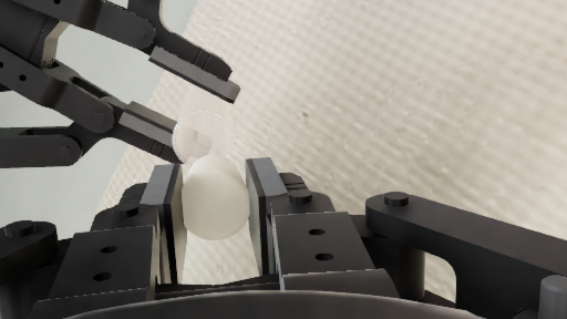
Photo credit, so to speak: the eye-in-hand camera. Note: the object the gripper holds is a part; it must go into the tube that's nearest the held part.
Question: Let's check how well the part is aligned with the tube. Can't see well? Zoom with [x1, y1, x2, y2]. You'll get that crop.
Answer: [90, 40, 290, 240]
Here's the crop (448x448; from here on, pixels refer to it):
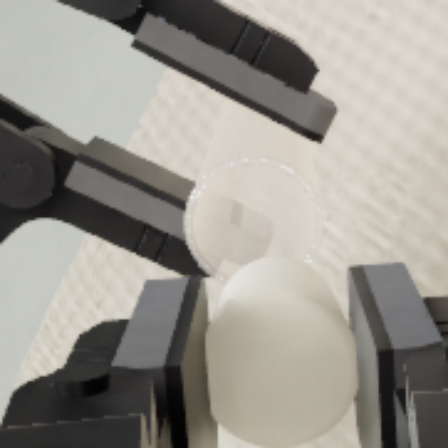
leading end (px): [277, 311]
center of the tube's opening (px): [254, 225]
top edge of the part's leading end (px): [275, 254]
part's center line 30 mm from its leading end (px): [279, 373]
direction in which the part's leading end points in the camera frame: [-0.12, -0.21, 0.97]
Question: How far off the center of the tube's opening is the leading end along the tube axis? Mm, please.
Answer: Hard to tell when looking along the axis: about 0 to 18 mm. A look from the side would settle it.
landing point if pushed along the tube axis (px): [277, 292]
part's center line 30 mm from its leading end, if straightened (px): [276, 378]
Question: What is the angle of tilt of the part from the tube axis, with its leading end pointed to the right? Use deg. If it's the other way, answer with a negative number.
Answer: -1
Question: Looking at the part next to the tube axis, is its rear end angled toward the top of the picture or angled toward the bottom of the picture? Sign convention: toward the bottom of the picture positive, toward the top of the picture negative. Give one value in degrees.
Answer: -1
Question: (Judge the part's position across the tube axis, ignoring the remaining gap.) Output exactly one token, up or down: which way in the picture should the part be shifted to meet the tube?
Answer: up
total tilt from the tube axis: 1 degree
